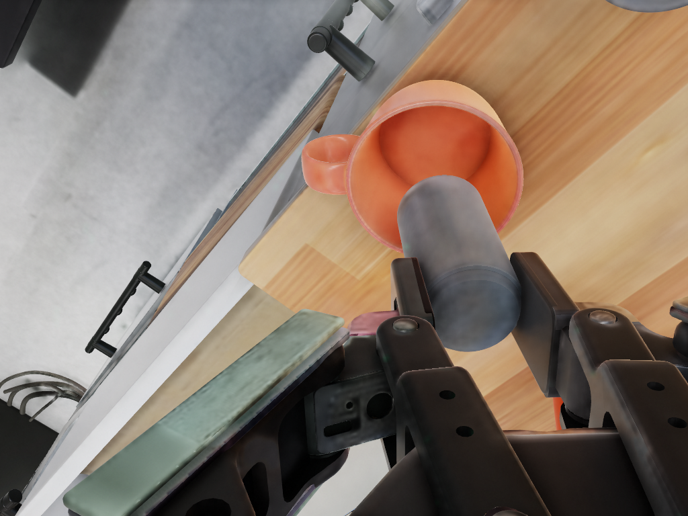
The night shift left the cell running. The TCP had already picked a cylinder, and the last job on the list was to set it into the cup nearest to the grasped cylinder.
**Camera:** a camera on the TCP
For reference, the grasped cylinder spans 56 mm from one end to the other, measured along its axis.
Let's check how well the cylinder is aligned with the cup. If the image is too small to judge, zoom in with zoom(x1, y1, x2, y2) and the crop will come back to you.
zoom(288, 0, 688, 400)
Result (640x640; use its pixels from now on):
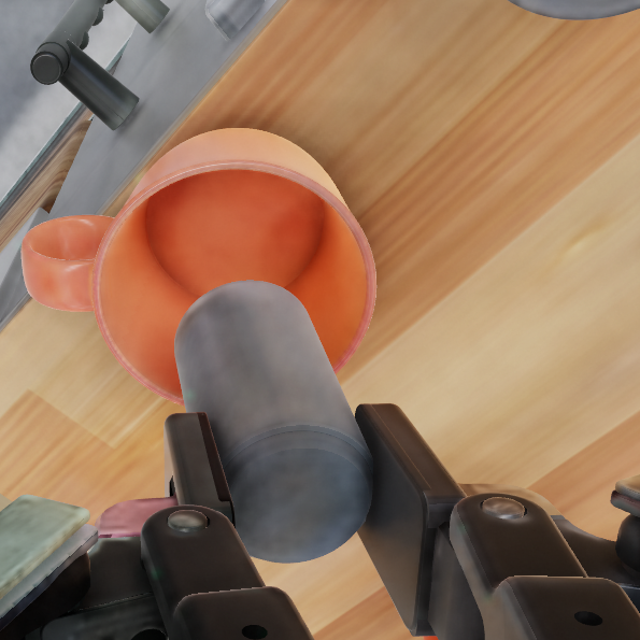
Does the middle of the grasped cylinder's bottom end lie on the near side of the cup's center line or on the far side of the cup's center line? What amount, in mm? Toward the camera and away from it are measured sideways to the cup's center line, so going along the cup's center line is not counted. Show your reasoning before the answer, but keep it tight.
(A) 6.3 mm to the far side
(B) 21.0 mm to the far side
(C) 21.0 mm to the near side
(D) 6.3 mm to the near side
Leading end at [242, 341], cup at [230, 297]
Gap along the axis ≈ 7.4 mm
Pushed straight in, it lands at [243, 324]
Its miss has a component of 26.8 px to the far side
Scale that way ≈ 4.28 px/mm
Offset = 26.8 / 4.28 = 6.3 mm
Final answer: A
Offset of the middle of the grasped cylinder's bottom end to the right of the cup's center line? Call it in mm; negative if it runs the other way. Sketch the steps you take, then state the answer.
Leading end at [242, 341], cup at [230, 297]
Gap along the axis ≈ 7.4 mm
Pushed straight in, it lands at [243, 324]
Its miss has a component of 13.0 px right
Scale that way ≈ 4.86 px/mm
Offset = 13.0 / 4.86 = 2.7 mm
Final answer: 2.7
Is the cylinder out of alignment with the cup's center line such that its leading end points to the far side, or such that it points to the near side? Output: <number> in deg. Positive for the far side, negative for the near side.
1
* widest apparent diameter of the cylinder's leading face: 140 px
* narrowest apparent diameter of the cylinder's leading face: 119 px
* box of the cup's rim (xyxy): [100, 171, 365, 407]
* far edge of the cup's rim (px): [228, 408]
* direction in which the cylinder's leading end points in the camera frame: [-0.02, -0.53, 0.84]
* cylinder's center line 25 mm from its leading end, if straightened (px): [241, 409]
